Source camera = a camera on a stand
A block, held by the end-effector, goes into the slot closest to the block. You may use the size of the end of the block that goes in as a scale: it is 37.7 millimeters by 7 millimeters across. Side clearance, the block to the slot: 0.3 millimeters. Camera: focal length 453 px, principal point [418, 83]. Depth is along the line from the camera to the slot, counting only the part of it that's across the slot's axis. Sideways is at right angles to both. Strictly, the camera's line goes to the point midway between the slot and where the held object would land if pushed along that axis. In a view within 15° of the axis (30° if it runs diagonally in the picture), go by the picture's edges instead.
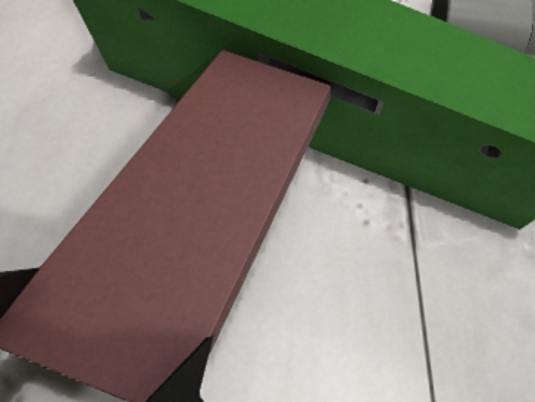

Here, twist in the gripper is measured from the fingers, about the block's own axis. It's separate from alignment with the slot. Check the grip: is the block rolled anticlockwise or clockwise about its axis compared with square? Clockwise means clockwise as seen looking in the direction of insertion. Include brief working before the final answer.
Across its leading end, its midline runs from [224, 55] to [331, 92]
Square in the fingers, that would run from [223, 52] to [331, 95]
So it's rolled about 5° anticlockwise
Answer: anticlockwise
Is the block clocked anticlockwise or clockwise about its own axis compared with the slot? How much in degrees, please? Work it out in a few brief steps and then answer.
Across its leading end, its midline runs from [224, 55] to [331, 92]
Matched to the slot, that would run from [223, 52] to [331, 95]
So it's rolled about 5° anticlockwise
Answer: anticlockwise, 5°
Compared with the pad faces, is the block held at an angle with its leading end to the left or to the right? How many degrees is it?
right, 1°
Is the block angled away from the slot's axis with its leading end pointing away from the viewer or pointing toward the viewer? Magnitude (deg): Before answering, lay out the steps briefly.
Leading end at [277, 73]
50 mm back along its center line: [182, 221]
If it were straight, that would be at [184, 222]
The difference has a component of 1.1 px toward the viewer
At about 0.88 px/mm, that's 1.1 / 0.88 = 1.2 mm
Its rear end leans asin(1.2 / 50) = 1° that way, so its leading end points away from the viewer
Answer: away, 1°
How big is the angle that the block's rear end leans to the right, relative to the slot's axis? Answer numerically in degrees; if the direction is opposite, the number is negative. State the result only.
-1
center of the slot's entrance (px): [320, 84]
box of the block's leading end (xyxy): [222, 48, 331, 98]
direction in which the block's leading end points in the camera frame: [0.27, -0.74, 0.62]
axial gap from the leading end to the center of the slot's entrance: 1.8 mm
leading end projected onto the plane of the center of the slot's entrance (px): [280, 69]
